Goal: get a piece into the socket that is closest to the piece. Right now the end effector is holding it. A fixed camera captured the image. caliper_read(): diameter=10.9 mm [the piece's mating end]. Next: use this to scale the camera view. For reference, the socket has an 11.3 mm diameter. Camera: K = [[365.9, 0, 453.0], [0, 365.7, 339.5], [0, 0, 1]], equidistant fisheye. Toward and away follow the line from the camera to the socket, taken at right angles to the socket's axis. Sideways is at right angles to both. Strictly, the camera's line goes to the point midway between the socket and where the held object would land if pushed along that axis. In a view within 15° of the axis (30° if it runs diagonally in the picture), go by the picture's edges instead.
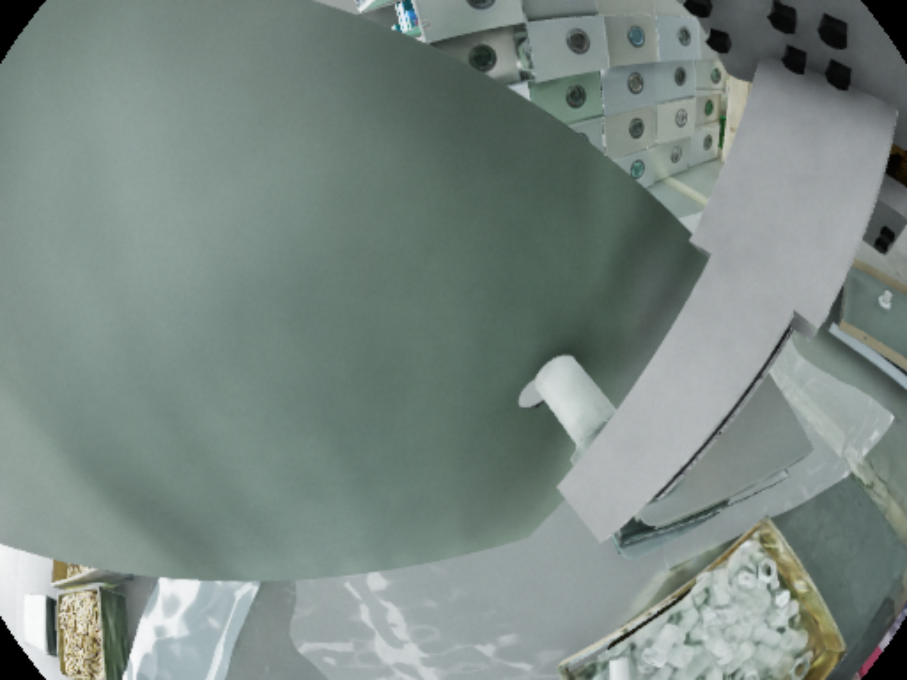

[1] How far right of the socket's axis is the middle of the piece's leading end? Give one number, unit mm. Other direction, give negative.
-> 6.0

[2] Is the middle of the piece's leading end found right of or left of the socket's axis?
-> Right

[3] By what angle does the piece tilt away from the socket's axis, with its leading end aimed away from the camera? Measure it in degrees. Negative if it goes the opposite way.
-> -8

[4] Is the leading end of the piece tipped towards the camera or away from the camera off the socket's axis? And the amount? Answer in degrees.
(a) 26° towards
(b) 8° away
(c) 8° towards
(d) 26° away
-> c

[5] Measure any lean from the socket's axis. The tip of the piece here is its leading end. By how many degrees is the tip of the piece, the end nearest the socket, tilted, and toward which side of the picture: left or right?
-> 4° to the right

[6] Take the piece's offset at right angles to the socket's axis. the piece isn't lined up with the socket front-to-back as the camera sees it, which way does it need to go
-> back, away from the camera
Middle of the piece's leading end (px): [553, 370]
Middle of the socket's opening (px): [538, 392]
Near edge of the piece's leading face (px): [546, 362]
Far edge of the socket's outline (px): [546, 400]
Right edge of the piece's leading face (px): [572, 355]
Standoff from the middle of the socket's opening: 2.0 mm
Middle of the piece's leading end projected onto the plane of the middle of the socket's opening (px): [548, 365]
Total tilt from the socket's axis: 9°
